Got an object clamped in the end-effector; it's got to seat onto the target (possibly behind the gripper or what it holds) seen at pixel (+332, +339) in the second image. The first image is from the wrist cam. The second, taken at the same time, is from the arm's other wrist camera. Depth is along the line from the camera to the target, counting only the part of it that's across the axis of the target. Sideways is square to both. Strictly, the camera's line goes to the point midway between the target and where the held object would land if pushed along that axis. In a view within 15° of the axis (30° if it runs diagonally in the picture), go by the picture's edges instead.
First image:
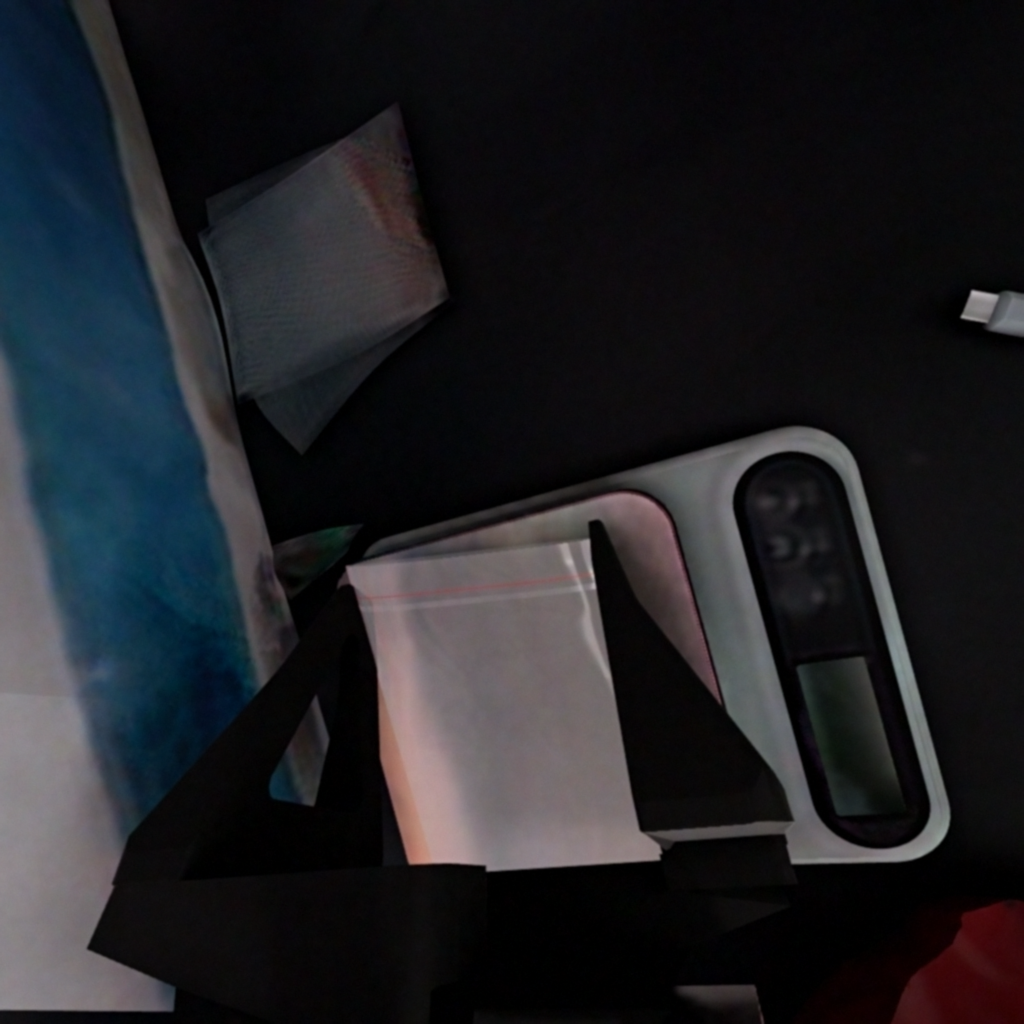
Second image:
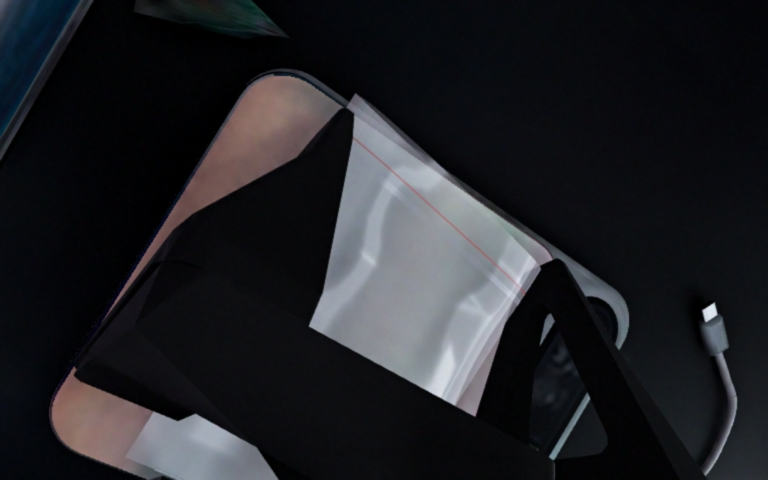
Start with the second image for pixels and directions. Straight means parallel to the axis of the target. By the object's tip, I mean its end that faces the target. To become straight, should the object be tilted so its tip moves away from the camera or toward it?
It should be tilted so its tip moves away from the camera.
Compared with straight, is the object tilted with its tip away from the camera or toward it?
It's tilted with its tip toward the camera.
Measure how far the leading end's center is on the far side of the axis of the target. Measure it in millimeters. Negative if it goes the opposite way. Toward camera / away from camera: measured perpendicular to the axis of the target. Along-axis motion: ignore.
-0.4
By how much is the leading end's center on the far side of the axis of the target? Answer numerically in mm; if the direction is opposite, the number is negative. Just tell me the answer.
-0.4
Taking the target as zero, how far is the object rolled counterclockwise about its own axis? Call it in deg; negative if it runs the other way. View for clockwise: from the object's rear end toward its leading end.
-1
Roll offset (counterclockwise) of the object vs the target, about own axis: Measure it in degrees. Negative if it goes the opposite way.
-1
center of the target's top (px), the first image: (524, 713)
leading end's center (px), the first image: (511, 721)
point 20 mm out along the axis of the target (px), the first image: (504, 745)
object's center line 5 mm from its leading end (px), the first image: (507, 730)
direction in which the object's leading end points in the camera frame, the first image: [0.23, -0.11, 0.97]
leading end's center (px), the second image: (356, 345)
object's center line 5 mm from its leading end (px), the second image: (361, 352)
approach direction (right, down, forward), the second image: [-0.27, -0.13, 0.96]
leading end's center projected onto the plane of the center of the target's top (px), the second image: (346, 329)
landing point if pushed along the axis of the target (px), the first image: (526, 698)
